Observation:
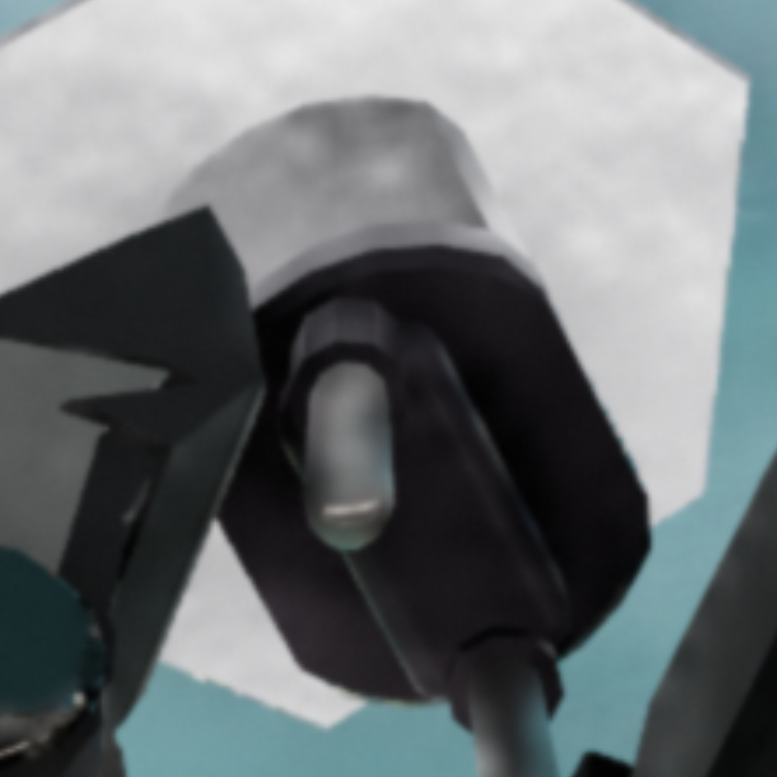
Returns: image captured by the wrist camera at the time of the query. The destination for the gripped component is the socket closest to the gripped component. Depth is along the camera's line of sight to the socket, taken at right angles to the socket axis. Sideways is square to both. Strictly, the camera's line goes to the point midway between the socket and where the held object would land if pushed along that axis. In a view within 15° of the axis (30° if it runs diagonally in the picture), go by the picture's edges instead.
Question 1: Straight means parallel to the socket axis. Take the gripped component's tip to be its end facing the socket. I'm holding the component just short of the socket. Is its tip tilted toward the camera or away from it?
Away from the camera.
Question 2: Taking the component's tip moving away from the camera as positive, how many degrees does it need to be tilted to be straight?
-10°
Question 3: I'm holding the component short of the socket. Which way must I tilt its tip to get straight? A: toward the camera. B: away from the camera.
A
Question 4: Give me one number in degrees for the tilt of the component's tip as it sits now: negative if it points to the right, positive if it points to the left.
-9°
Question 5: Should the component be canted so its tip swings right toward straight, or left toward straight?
Left
